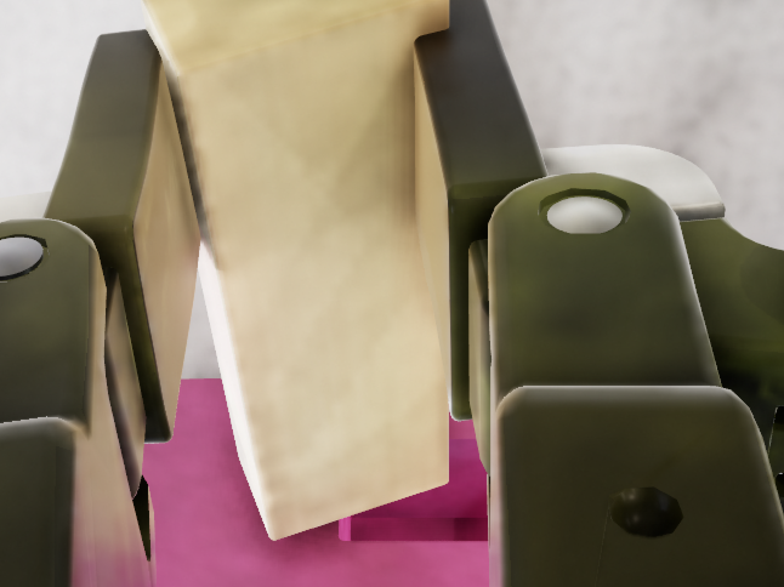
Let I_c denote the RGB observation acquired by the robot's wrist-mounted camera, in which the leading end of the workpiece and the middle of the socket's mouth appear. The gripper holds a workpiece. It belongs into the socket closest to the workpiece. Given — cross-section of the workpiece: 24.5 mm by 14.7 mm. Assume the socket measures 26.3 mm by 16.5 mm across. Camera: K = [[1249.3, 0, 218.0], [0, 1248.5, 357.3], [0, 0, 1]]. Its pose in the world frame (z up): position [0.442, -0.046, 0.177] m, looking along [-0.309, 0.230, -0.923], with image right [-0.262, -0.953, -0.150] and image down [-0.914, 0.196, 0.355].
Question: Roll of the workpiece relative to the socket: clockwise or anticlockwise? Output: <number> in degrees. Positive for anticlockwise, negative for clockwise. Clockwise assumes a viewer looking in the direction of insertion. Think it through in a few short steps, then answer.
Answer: Across its leading end, its midline runs from (254, 499) to (428, 442)
Matched to the socket, that would run from (250, 471) to (435, 470)
So it's rolled about 22° anticlockwise
Answer: 22
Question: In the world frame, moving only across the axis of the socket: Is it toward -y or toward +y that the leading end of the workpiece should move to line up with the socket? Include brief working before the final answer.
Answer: Move to the right ≈ 12.5 mm, along [-0.16, -0.99, -0.05]
Move further from the camera ≈ 0.7 mm, along [0.50, -0.03, -0.86]
y: 12.5 × -0.99 + 0.7 × -0.03 = -12.4 mm
Answer: -y
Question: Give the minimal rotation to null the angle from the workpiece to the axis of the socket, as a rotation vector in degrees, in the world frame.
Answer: [0, -1, 0]
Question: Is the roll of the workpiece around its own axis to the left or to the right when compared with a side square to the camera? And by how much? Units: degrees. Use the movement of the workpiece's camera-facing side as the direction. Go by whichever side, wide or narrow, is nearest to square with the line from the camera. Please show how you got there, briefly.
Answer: Across its leading end, its midline runs from (254, 499) to (428, 442)
Square to the camera, that would run from (250, 480) to (434, 461)
So it's rolled about 15° to the right
Answer: Right, 15°
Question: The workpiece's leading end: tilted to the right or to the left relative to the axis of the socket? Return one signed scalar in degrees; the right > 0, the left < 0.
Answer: 0
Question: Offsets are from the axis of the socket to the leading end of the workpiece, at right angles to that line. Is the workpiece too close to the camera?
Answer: Yes.
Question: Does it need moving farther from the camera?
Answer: Yes.
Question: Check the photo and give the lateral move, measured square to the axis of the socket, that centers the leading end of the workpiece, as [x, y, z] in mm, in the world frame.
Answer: [-1.6, -12.3, -1.3]
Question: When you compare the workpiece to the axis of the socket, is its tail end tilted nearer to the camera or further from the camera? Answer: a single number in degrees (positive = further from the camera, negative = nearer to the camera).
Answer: 1
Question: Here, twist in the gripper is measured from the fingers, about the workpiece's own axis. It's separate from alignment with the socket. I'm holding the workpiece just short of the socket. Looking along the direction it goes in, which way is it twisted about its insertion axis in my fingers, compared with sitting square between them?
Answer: Counterclockwise
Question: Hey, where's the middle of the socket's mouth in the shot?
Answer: (437, 488)
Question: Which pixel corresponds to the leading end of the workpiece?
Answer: (341, 470)
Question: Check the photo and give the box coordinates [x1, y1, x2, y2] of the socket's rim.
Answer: [338, 438, 541, 541]
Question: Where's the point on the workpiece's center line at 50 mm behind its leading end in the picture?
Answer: (310, 189)
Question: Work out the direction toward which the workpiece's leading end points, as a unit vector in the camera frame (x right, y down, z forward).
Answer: [0.14, 0.64, 0.75]
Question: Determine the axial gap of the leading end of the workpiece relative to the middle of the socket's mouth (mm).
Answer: 6.7 mm
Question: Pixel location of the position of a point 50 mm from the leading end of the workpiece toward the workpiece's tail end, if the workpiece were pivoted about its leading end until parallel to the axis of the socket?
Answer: (308, 194)
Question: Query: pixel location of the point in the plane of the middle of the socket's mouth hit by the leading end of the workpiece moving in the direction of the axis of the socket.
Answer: (345, 498)
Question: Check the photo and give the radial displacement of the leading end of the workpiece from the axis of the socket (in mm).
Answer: 12.5 mm
